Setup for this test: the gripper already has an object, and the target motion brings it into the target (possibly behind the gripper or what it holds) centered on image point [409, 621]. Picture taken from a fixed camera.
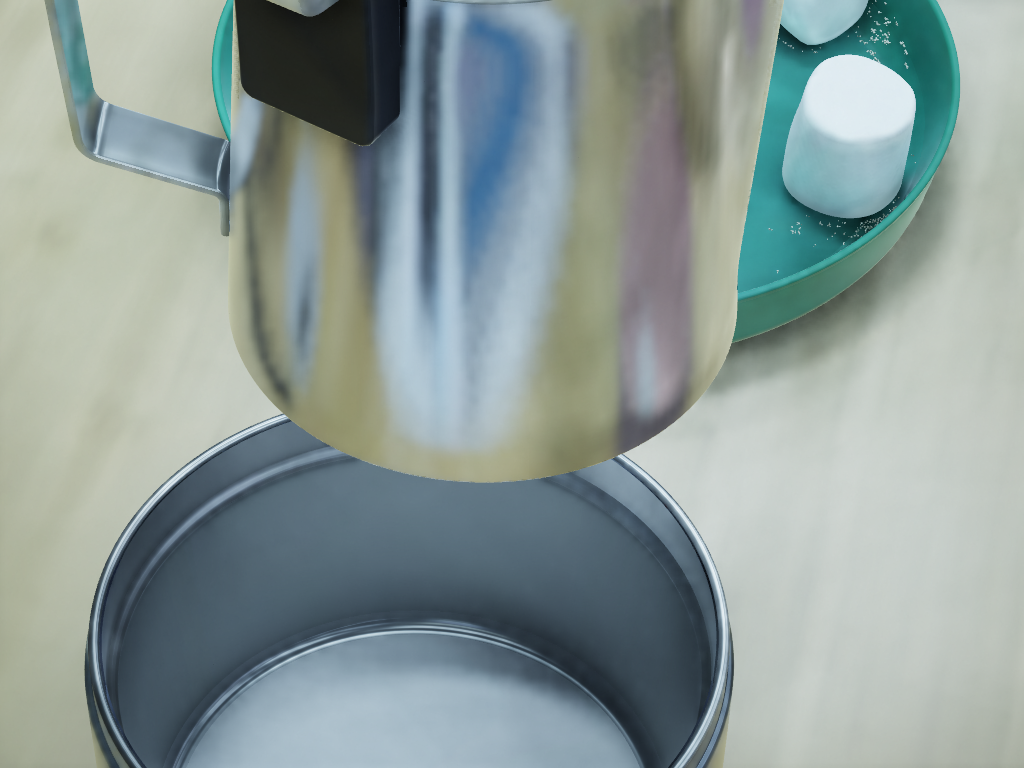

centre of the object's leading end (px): [482, 297]
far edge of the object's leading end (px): [480, 130]
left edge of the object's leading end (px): [228, 297]
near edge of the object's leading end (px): [485, 485]
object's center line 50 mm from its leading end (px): [485, 48]
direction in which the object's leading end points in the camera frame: [-0.02, 0.70, 0.72]
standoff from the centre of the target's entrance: 80.8 mm
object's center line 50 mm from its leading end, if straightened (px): [486, 48]
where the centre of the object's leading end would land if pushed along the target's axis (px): [478, 625]
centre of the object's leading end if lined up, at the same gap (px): [405, 292]
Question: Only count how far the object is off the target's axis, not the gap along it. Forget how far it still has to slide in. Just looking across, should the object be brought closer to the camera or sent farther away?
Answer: farther away
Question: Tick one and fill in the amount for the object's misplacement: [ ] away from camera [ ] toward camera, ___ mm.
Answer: Toward camera, 1.0 mm
